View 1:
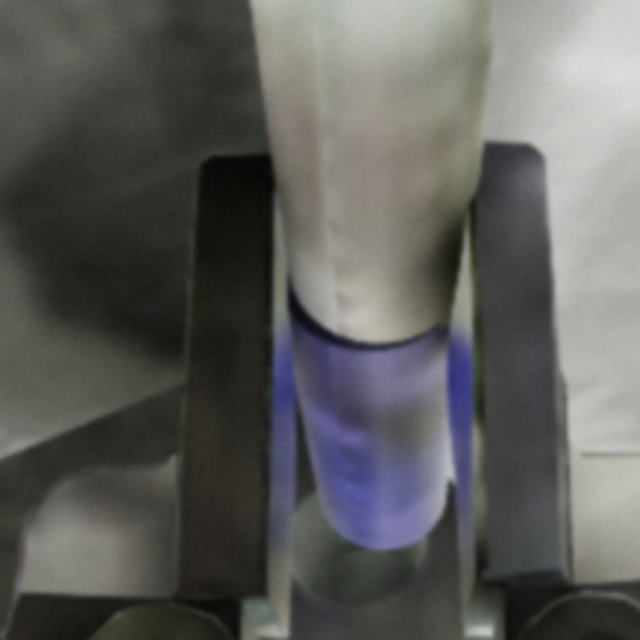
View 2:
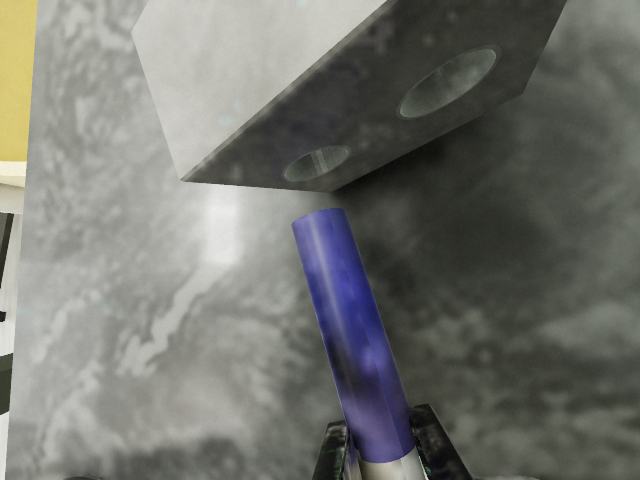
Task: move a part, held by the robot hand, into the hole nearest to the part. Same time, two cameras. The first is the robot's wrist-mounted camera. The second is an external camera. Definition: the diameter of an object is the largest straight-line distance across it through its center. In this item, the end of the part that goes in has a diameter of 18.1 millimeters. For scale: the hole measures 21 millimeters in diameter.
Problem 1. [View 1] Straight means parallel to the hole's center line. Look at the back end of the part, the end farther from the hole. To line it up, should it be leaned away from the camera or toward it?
Away
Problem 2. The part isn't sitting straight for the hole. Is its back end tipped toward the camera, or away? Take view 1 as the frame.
Toward
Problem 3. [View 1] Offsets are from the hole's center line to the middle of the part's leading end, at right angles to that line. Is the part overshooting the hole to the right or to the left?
right
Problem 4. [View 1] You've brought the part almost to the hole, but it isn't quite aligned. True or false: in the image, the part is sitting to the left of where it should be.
False
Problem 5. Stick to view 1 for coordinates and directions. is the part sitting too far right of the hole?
yes
